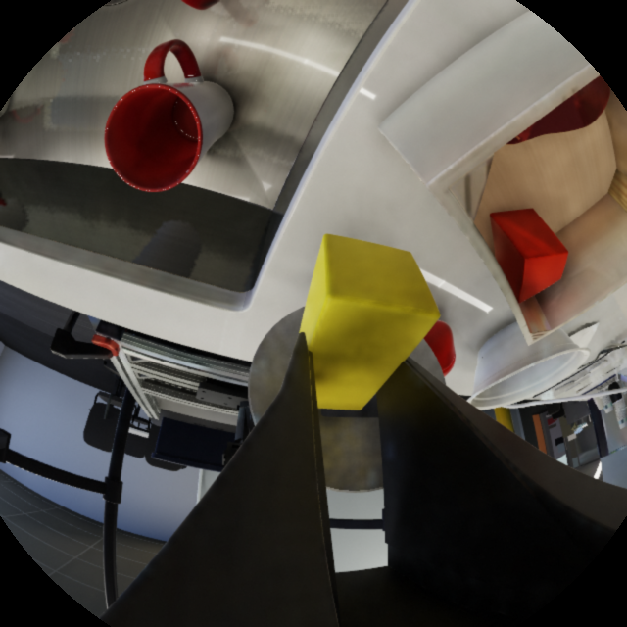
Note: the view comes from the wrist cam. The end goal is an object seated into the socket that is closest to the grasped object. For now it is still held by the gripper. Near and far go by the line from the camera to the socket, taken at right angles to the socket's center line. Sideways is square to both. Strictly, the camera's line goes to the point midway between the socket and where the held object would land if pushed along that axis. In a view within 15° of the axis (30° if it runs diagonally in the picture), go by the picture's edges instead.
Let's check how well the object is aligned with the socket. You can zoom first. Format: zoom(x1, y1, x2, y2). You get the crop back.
zoom(180, 210, 400, 430)
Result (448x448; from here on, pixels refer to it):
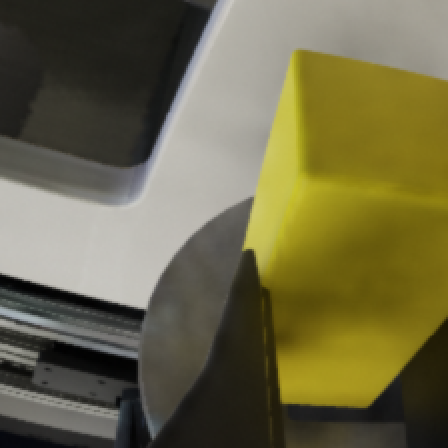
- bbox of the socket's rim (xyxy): [287, 283, 436, 422]
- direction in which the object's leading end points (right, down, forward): [-0.19, 0.66, 0.72]
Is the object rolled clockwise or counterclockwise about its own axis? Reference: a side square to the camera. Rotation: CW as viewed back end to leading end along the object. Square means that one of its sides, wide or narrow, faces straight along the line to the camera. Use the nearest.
counterclockwise
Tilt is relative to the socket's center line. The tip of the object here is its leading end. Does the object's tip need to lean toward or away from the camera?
It needs to lean away from the camera.
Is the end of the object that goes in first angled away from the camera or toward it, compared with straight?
toward
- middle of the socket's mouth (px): [361, 352]
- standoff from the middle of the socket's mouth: 0.0046 m
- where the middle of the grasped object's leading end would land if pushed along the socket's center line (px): [295, 350]
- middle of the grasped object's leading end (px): [299, 343]
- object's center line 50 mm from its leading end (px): [379, 174]
